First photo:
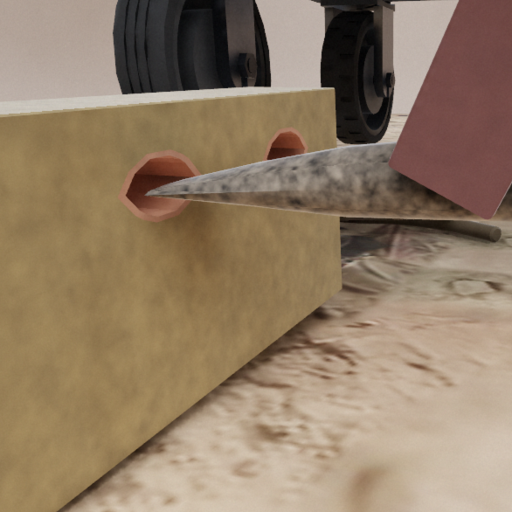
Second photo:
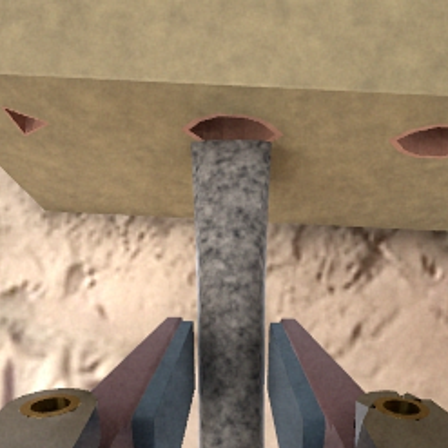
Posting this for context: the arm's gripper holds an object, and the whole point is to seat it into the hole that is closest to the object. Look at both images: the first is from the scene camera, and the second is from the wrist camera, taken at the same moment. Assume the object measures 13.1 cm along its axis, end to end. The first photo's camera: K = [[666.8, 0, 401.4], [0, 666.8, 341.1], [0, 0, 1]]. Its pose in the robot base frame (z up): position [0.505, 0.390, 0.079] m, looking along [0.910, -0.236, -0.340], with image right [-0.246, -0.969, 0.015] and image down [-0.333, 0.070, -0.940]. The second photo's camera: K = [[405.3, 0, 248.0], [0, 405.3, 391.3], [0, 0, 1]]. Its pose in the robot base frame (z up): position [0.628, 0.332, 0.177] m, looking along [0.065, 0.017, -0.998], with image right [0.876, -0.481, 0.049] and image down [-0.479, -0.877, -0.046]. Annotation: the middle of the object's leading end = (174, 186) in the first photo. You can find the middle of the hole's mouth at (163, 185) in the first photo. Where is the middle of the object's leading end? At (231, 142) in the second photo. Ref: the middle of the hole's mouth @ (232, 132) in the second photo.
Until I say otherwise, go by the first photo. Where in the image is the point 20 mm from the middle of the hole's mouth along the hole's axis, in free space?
(241, 190)
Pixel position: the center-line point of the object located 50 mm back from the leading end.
(388, 180)
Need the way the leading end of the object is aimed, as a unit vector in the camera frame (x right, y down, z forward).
[-0.97, -0.03, 0.25]
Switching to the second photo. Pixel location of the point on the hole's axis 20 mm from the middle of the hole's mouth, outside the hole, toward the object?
(228, 197)
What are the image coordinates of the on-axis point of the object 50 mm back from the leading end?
(231, 305)
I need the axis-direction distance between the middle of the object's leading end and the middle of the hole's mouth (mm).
3.1 mm
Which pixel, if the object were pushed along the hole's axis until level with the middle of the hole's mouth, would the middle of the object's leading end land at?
(231, 132)
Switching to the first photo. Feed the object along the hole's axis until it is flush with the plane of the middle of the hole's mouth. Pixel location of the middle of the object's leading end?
(163, 185)
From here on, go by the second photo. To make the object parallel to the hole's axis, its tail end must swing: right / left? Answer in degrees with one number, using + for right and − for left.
-3.0
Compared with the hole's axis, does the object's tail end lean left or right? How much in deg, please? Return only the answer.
Right, 3.0°
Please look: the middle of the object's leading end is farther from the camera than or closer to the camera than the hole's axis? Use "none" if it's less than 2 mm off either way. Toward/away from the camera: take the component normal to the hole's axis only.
none
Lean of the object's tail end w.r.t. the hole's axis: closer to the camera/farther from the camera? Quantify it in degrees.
Closer, 3.9°
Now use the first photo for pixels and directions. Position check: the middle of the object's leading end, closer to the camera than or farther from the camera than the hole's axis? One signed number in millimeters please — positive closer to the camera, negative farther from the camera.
0.2
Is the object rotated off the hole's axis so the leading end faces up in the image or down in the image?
Down
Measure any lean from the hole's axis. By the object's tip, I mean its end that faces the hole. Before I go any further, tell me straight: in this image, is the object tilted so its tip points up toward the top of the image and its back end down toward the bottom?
No
